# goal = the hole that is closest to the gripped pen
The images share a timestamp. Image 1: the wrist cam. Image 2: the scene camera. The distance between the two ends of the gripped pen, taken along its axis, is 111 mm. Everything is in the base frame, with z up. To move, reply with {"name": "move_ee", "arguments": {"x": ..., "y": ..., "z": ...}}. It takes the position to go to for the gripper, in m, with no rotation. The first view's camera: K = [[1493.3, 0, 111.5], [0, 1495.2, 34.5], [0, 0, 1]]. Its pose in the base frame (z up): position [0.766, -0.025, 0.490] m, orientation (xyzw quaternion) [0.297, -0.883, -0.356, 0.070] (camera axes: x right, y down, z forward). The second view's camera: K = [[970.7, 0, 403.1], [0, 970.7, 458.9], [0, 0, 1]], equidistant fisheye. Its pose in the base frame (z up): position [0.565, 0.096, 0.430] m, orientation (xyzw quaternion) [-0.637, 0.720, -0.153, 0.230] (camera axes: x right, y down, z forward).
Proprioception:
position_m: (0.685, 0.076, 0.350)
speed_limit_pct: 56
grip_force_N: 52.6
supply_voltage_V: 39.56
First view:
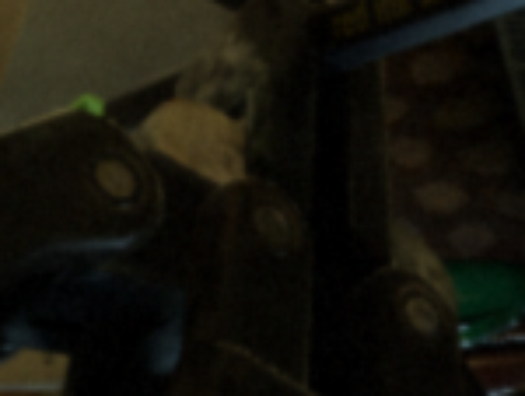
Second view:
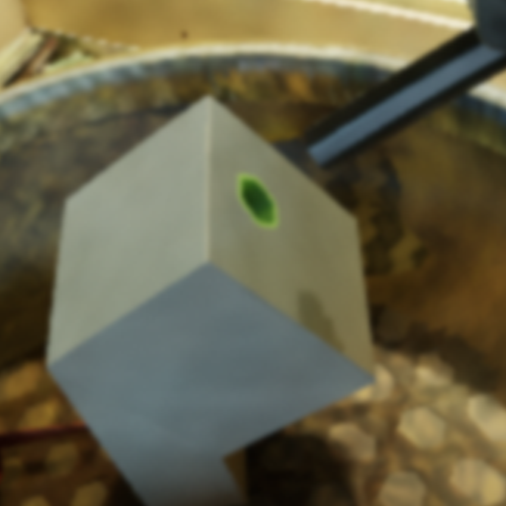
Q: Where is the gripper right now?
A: (0.685, 0.076, 0.350)
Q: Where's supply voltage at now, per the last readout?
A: 39.56 V
